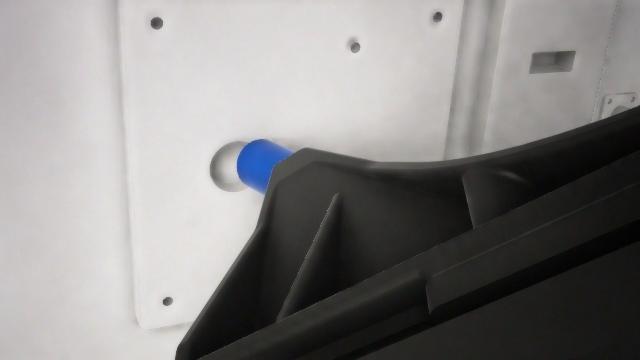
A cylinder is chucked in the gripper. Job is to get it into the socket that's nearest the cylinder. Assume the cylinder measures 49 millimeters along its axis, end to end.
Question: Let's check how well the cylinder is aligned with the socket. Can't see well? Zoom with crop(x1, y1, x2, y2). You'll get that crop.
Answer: crop(180, 90, 350, 260)
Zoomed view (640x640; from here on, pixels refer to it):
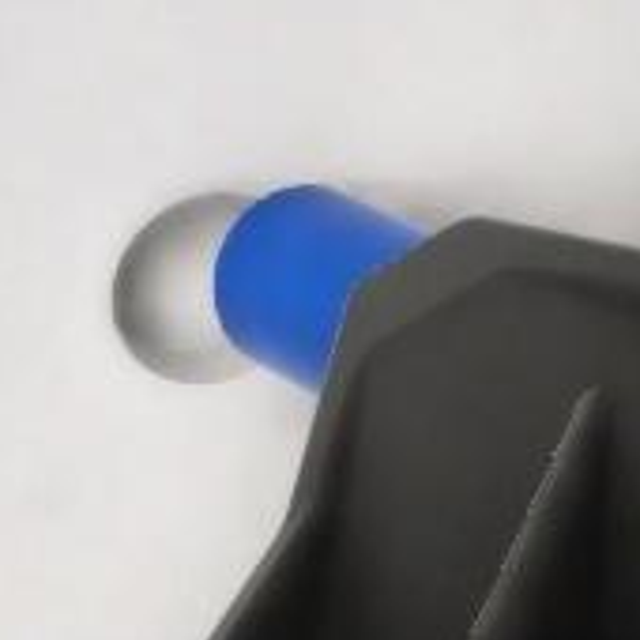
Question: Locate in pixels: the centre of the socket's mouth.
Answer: [213, 291]
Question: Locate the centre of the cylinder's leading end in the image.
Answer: [298, 277]
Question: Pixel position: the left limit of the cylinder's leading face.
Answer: [210, 295]
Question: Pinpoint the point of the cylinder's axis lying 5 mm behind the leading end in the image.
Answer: [324, 290]
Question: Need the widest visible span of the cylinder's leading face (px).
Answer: 190 px
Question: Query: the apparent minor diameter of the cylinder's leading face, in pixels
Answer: 166 px
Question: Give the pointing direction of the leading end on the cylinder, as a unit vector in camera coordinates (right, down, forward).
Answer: [-0.51, -0.24, 0.83]
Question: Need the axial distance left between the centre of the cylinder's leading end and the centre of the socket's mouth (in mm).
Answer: 2.4 mm
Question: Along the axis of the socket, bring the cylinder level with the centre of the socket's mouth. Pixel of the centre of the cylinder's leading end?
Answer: [289, 266]
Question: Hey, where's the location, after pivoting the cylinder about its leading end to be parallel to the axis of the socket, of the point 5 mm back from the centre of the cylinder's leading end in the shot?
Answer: [317, 299]
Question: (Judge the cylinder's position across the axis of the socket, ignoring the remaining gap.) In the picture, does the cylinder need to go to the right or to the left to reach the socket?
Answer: It needs to go to the left.
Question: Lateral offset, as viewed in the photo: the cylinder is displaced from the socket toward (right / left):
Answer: Right
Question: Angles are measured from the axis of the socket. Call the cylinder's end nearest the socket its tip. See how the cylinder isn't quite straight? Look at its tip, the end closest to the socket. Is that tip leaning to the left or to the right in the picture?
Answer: Left
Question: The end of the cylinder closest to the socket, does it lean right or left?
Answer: It leans left.
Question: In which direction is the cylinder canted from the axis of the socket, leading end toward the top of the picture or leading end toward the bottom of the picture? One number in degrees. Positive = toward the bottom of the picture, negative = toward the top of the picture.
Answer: 7
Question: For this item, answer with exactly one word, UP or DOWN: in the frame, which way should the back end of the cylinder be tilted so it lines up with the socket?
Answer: DOWN
